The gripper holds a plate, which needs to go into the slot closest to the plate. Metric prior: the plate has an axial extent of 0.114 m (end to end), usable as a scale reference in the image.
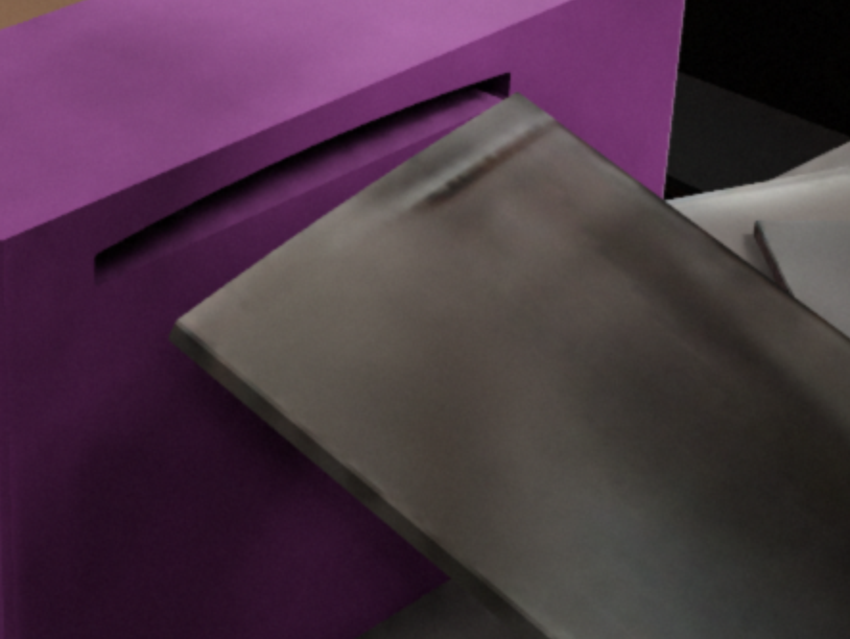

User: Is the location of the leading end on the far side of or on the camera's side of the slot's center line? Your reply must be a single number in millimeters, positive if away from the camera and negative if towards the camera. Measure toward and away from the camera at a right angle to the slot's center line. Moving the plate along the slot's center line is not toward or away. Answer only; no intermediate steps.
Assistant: -0.5
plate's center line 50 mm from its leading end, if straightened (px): (783, 397)

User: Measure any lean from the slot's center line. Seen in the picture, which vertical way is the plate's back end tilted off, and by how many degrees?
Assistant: Down, 13°

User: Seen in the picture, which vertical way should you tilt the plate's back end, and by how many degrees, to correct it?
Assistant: Up, 13°

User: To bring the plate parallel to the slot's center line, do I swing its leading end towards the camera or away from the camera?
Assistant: away

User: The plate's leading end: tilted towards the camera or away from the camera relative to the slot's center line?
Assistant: towards
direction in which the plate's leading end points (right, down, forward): [-0.73, -0.59, 0.35]
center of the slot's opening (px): (318, 165)
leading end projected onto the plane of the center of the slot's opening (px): (308, 178)
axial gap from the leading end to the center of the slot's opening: 7.0 mm
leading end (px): (359, 201)
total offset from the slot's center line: 1.7 mm
